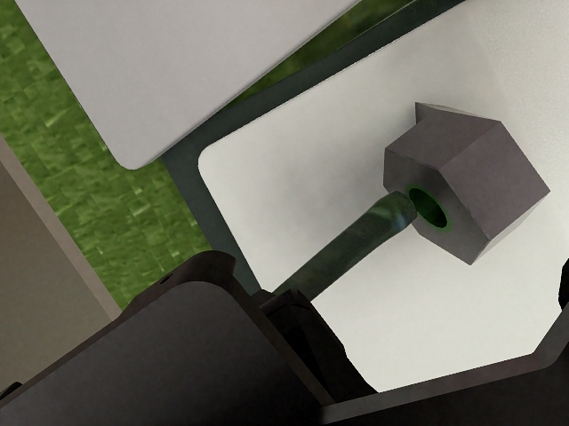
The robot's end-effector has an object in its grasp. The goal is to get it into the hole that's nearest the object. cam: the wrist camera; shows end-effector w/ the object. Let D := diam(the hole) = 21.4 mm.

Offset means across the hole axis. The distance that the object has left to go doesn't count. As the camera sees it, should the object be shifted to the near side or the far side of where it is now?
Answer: the near side

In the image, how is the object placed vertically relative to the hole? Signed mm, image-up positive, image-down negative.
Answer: +7.5 mm
